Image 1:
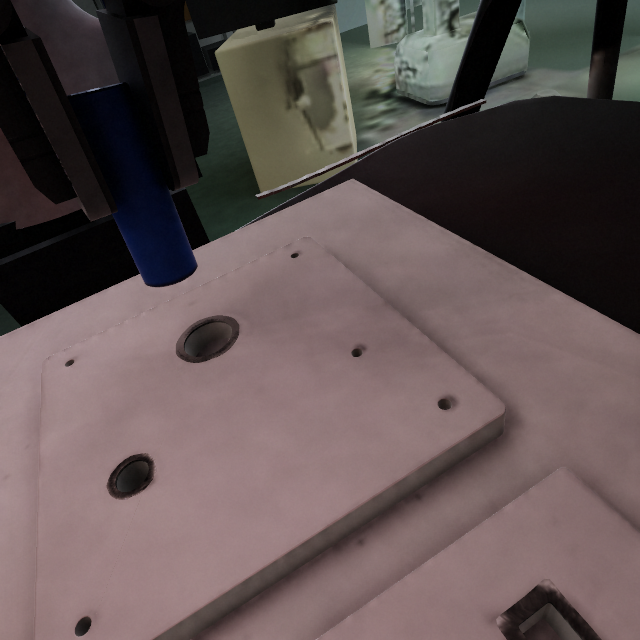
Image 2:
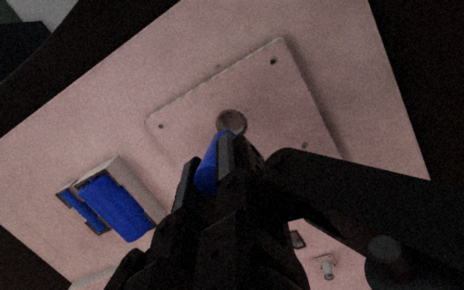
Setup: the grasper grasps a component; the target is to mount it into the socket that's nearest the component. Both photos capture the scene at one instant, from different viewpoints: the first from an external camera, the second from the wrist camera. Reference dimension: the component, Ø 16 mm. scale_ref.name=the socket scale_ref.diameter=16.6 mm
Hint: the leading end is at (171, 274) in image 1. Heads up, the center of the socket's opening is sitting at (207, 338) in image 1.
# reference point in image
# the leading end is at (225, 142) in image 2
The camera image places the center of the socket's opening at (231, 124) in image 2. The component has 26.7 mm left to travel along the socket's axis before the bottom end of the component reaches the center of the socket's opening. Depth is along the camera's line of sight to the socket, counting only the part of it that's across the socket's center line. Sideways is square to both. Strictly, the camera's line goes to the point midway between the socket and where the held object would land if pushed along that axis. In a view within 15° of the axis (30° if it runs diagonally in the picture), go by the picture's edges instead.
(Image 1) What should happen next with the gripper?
Tilt the component's tail end 5° left and 5° towards the camera, pivoting on its leading end. Then guide it straight in.
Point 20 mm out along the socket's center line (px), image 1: (182, 292)
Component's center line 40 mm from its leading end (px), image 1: (111, 131)
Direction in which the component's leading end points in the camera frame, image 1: [0.18, 0.81, 0.55]
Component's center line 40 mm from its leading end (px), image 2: (215, 172)
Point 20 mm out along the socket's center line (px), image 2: (227, 137)
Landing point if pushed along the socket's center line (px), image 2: (230, 124)
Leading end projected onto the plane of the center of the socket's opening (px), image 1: (206, 337)
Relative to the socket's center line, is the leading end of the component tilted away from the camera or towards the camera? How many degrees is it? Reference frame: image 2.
Away, 8°
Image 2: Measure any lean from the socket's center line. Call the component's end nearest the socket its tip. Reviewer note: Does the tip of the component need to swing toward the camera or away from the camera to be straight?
The tip needs to swing 8° toward the camera.
